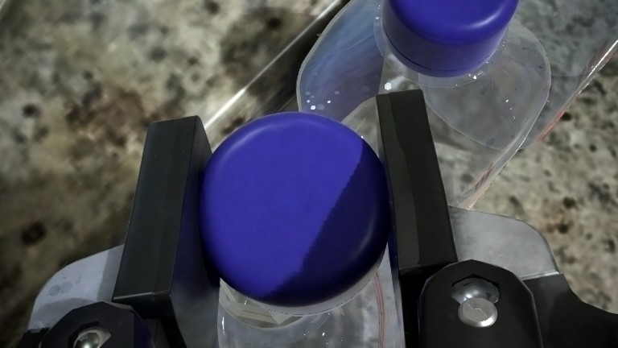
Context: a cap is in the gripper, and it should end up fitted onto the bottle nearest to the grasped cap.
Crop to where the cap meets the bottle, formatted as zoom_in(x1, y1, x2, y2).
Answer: zoom_in(110, 48, 410, 348)
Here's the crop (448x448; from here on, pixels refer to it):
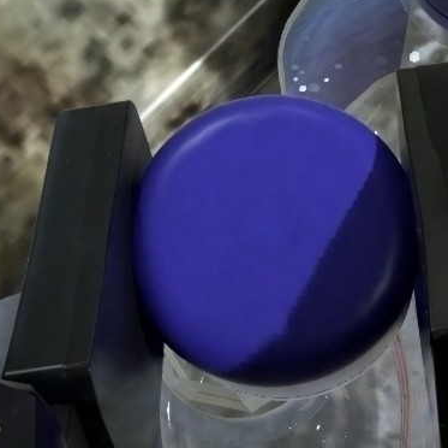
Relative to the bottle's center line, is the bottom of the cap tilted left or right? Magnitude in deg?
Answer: Right, 1.7°
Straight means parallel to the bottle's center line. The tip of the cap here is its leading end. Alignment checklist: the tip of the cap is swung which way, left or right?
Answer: right
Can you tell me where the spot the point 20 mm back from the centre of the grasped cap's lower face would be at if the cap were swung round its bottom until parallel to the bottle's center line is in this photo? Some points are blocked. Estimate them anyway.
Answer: (275, 226)
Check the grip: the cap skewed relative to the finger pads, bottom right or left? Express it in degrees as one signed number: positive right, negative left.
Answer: -1.2
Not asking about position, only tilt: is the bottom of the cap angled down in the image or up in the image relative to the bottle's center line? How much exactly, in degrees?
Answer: Up, 0.9°
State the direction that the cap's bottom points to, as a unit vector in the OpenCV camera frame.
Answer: [0.06, 0.27, 0.96]
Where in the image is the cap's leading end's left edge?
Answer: (156, 271)
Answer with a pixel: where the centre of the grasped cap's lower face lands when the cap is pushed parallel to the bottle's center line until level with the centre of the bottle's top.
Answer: (291, 302)
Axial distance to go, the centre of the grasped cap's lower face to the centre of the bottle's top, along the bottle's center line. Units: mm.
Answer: Can't tell exactly when looking along the axis: probably 18 to 33 mm. A side view would settle it.
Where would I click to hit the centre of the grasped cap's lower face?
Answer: (284, 269)
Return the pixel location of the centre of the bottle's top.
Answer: (226, 310)
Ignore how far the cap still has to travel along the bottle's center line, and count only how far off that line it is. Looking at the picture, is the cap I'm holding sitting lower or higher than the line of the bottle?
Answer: higher
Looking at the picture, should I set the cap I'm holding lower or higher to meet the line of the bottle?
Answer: lower
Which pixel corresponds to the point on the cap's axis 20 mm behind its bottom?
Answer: (269, 229)
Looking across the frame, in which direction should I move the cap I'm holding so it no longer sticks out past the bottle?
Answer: To the left.
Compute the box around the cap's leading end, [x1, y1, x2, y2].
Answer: [156, 146, 413, 400]
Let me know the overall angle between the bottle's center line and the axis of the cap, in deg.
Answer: 1.9°
